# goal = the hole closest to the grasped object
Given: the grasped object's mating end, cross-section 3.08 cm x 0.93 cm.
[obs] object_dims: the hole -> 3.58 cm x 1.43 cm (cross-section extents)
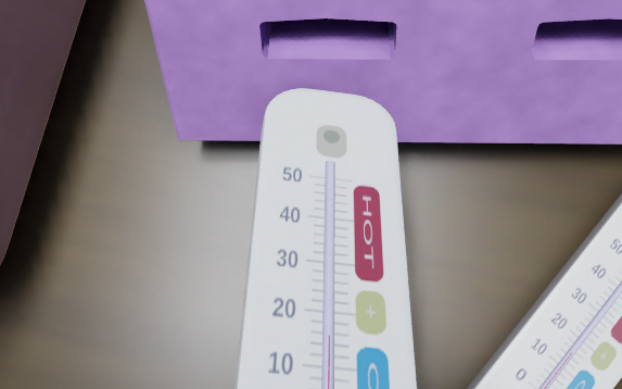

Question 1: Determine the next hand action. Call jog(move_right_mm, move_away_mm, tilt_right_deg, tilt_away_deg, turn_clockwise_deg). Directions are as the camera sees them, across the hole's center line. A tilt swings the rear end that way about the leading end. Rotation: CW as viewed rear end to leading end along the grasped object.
jog(-0.6, -0.4, -1, 0, -10)
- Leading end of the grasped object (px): [328, 101]
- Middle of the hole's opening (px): [328, 39]
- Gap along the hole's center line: 22.5 mm
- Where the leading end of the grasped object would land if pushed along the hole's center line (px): [330, 40]
